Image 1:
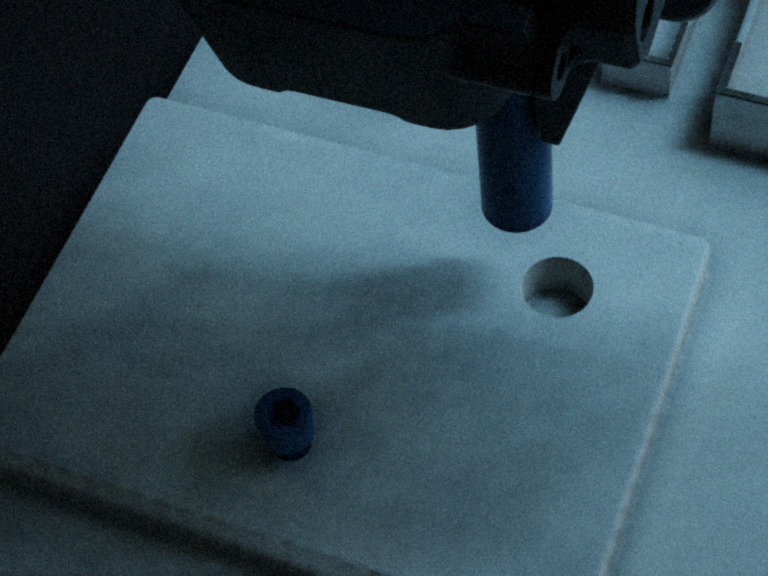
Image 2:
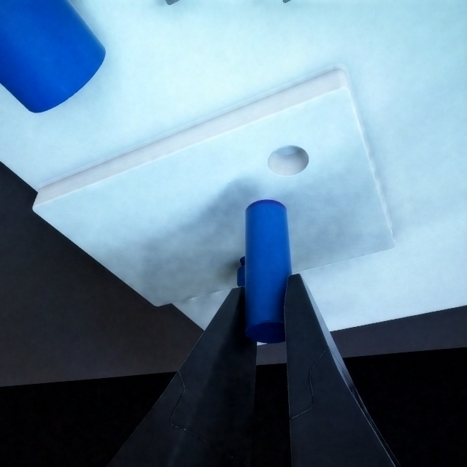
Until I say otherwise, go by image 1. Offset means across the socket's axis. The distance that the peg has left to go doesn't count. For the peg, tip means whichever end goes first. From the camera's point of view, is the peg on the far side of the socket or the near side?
The far side
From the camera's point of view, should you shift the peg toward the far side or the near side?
The near side
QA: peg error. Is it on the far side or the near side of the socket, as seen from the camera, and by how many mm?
Far side, 5.3 mm
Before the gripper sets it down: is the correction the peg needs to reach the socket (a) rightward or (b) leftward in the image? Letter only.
a
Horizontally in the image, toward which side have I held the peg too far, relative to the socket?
The left.
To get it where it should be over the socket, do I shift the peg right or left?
right
